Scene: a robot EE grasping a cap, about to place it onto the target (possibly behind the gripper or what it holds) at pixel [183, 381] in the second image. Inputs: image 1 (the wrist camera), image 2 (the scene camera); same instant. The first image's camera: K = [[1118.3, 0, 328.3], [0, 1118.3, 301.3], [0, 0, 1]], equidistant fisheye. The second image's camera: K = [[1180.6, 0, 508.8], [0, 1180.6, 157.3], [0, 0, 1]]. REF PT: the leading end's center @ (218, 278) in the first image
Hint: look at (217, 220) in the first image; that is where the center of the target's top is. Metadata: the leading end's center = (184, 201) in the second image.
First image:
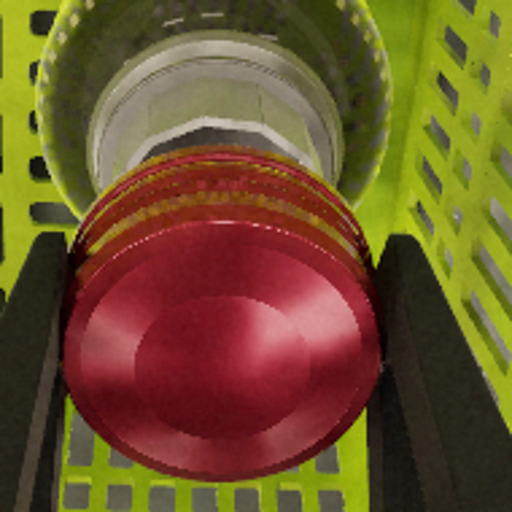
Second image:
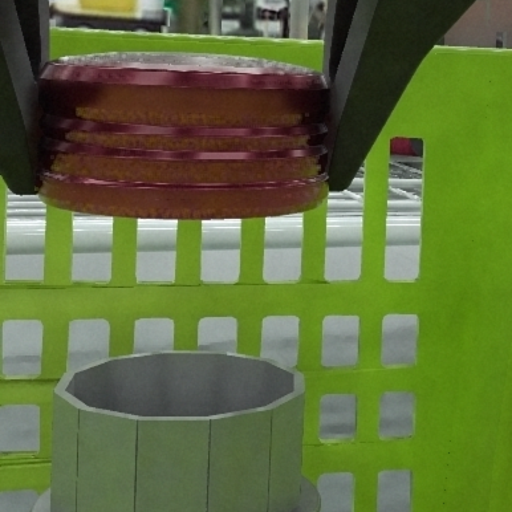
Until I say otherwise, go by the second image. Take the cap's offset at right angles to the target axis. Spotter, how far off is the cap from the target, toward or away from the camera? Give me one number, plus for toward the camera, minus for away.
-4.5 mm

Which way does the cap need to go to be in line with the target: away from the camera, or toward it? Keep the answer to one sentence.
It needs to go toward the camera.

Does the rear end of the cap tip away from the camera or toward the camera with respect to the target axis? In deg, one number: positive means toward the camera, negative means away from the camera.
0

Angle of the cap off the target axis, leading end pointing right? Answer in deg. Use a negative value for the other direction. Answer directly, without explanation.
0

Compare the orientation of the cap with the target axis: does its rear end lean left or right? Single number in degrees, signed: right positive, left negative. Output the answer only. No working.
0
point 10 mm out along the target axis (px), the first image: (218, 253)
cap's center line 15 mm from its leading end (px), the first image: (221, 345)
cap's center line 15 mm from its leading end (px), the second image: (188, 93)
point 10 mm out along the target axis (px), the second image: (185, 309)
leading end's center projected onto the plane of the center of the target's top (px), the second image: (179, 372)
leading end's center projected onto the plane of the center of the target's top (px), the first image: (215, 192)
